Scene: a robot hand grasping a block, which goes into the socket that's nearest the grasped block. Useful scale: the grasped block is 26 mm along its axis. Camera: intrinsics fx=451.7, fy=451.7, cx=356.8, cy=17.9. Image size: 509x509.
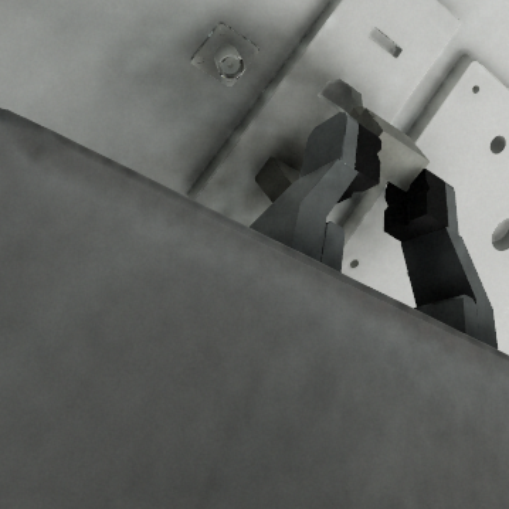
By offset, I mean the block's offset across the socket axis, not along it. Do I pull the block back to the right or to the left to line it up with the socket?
left
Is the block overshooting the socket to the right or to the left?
right
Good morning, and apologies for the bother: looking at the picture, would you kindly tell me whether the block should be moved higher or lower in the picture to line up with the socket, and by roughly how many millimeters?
Higher, by 4.7 mm
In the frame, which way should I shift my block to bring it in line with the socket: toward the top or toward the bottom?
top
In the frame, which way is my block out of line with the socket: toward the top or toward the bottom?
bottom
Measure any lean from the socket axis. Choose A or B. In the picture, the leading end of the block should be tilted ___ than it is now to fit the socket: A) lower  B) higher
A
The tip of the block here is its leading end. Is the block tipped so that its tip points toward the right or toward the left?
Its tip points toward the right.
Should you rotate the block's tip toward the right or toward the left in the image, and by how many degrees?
Toward the left, 4°
